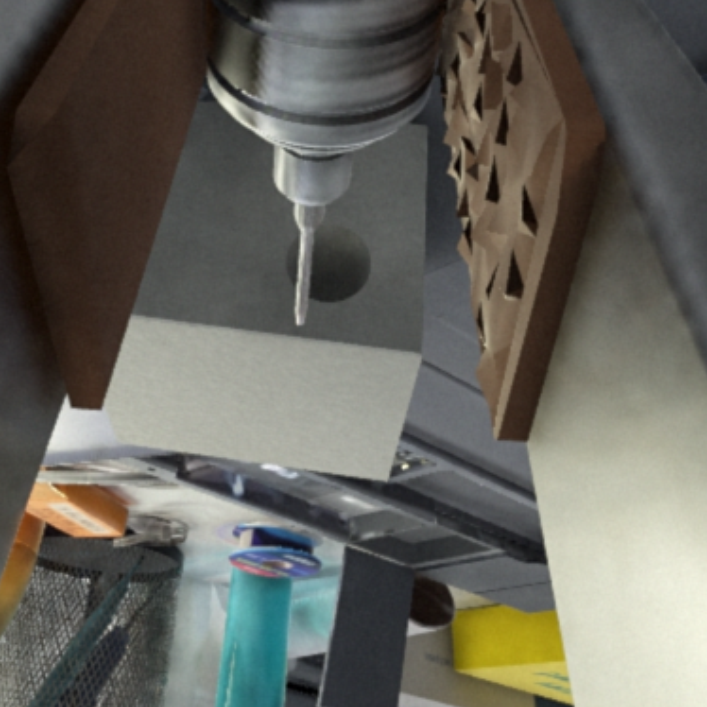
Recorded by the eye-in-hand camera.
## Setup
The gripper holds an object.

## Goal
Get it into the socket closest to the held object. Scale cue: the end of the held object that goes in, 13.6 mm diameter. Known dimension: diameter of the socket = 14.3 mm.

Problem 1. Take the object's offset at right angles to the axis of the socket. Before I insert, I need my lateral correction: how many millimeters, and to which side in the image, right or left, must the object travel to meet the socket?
3.7 mm, right
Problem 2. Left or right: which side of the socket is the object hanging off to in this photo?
left
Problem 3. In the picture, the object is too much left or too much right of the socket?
Too much left
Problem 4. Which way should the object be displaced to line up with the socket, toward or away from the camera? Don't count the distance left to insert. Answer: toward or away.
away
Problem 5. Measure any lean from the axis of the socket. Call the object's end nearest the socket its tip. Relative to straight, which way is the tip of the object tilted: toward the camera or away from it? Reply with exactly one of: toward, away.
toward
